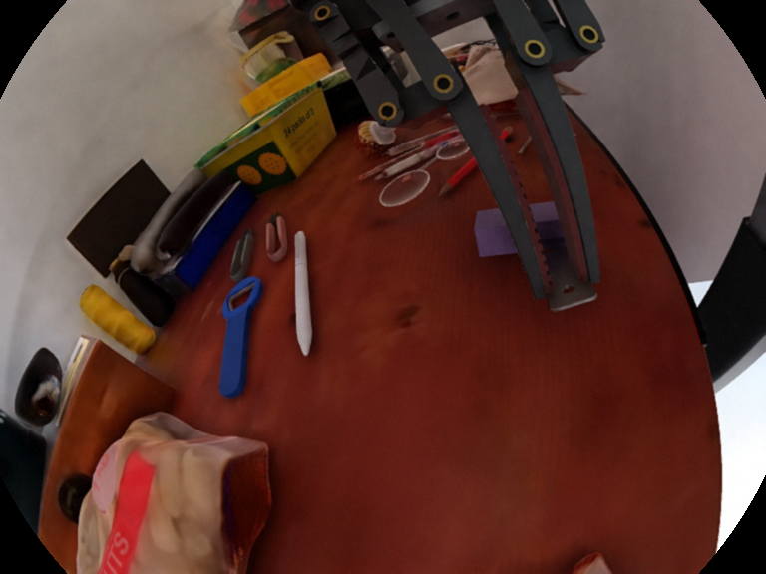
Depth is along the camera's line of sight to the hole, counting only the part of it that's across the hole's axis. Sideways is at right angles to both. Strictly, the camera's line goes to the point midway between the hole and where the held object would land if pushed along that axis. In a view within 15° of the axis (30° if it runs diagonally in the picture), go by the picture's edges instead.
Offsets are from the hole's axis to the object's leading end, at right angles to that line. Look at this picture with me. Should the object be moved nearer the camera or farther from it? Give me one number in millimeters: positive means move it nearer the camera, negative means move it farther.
+5.1 mm

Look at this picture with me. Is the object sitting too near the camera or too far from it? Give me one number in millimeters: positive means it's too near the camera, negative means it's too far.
-5.1 mm

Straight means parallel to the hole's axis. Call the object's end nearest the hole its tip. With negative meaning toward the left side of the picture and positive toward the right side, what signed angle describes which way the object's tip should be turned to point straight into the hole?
+3.3°

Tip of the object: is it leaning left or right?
Left.

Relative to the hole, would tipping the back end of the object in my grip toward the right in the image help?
No

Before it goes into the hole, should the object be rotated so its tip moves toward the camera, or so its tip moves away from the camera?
It should be rotated so its tip moves toward the camera.

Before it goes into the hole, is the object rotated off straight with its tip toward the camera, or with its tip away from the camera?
It's rotated with its tip away from the camera.

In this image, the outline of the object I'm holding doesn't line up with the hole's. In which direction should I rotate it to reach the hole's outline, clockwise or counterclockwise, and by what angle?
Clockwise, 12.1°.
